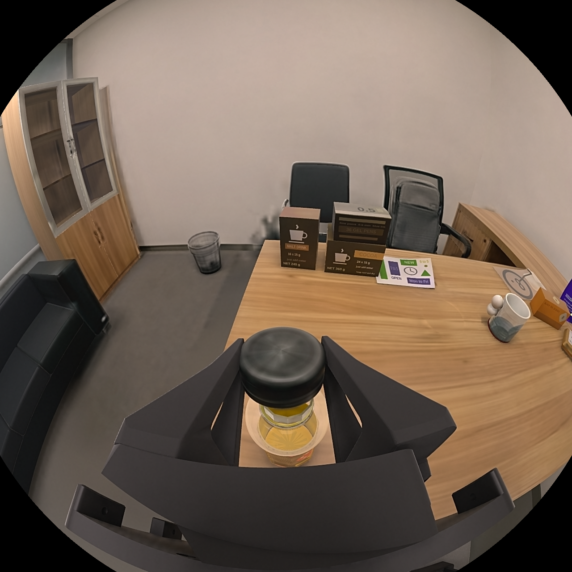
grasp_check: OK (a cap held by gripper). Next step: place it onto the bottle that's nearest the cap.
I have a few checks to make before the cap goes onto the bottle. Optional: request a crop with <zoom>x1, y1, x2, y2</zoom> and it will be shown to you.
<zoom>190, 320, 340, 470</zoom>
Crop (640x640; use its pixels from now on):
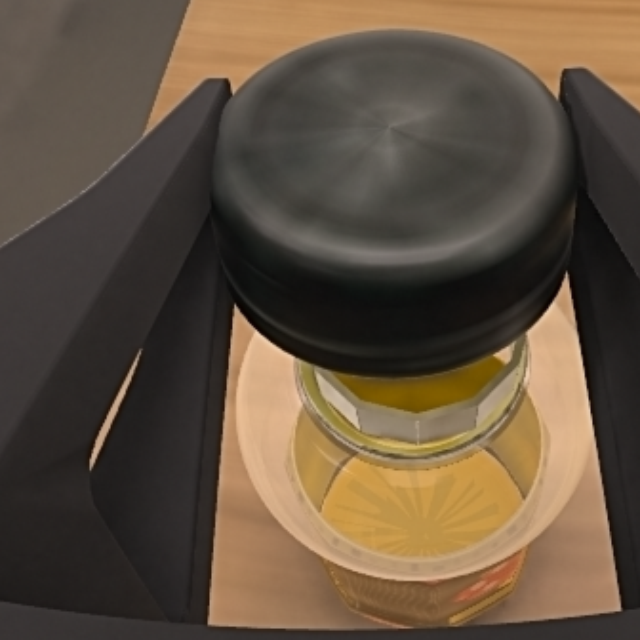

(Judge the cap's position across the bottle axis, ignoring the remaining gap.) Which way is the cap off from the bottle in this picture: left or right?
left

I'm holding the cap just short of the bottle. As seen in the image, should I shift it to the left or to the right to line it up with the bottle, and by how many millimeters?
To the right, 2.2 mm

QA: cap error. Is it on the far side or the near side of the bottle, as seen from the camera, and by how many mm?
Near side, 5.5 mm

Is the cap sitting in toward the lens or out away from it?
in

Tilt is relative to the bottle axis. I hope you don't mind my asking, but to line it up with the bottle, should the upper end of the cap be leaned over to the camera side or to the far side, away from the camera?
Camera side

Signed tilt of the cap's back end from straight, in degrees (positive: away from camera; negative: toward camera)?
+14°
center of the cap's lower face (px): [394, 237]
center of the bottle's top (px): [415, 314]
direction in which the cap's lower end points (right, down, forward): [0.02, 0.89, 0.45]
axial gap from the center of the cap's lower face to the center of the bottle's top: 38.7 mm
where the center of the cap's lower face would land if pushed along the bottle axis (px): [402, 346]
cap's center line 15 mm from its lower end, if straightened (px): [390, 175]
